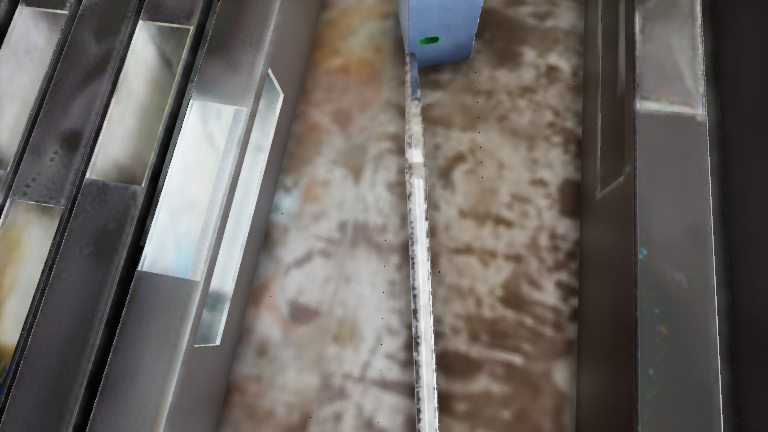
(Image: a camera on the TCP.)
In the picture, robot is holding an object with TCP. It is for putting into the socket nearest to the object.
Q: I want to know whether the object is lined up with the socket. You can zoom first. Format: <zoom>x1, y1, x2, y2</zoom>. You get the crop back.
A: <zoom>360, 20, 460, 120</zoom>
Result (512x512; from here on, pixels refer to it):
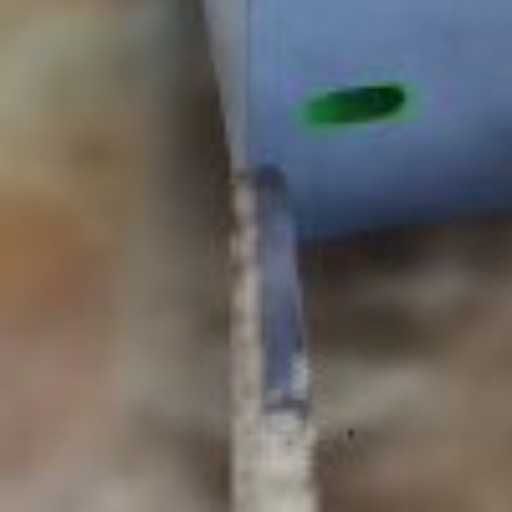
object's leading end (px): (261, 168)
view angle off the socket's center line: 56 deg

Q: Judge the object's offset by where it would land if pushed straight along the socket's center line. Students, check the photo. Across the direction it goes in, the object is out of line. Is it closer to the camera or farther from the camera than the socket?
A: Farther

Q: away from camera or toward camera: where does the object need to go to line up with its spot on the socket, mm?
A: toward camera, 1.1 mm
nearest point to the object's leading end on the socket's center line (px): (362, 135)
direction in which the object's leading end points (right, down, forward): [-0.02, -0.94, 0.34]
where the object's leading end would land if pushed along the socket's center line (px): (255, 139)
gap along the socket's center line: 2.3 mm

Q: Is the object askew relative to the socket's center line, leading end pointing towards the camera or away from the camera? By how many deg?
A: 6 deg away

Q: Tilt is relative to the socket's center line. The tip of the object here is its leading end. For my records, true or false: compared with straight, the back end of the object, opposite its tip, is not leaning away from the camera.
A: True
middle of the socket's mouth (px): (357, 105)
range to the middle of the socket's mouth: 17.0 cm

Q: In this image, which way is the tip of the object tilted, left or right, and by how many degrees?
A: Right, 6 degrees
